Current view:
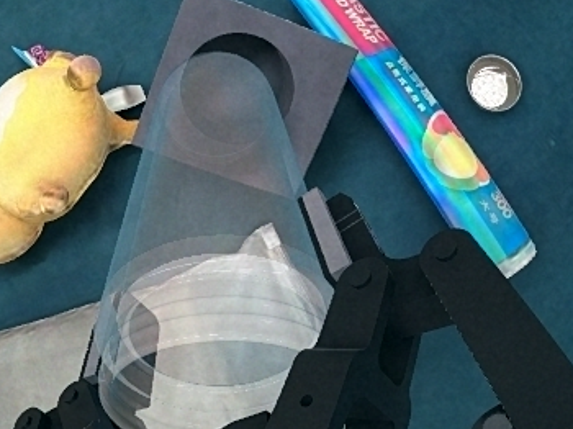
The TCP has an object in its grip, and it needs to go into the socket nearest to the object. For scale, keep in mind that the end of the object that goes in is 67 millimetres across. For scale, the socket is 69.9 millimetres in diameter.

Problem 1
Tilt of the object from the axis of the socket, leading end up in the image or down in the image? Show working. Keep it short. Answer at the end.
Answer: Leading end at (216, 106)
50 mm back along its center line: (217, 145)
If it were straight, that would be at (218, 132)
The difference has a component of 12.8 px down in the image
At about 1.98 px/mm, that's 12.8 / 1.98 = 6.5 mm
Its rear end leans asin(6.5 / 50) = 7° that way, so its leading end points up in the image
Final answer: Up
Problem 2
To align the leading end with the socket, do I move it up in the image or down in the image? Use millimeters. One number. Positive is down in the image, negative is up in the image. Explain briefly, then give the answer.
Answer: Leading end at (216, 106), socket at (237, 89)
Gap along the axis ≈ 15.8 mm
Pushed straight in, it lands at (215, 99)
Its miss has a component of 9.5 px down in the image
Scale that way ≈ 1.59 px/mm
Offset = 9.5 / 1.59 = 6.0 mm
Final answer: -6.0
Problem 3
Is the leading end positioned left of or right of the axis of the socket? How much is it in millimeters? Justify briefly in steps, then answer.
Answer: Leading end at (216, 106), socket at (237, 89)
Gap along the axis ≈ 15.8 mm
Pushed straight in, it lands at (215, 99)
Its miss has a component of 21.6 px left
Scale that way ≈ 1.64 px/mm
Offset = 21.6 / 1.64 = 13.2 mm
Final answer: Left, 13.2 mm
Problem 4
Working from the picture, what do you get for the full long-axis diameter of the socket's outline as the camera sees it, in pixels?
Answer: 114 px
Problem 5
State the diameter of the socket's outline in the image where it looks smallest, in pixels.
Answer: 110 px
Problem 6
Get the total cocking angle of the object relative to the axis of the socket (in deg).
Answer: 7°
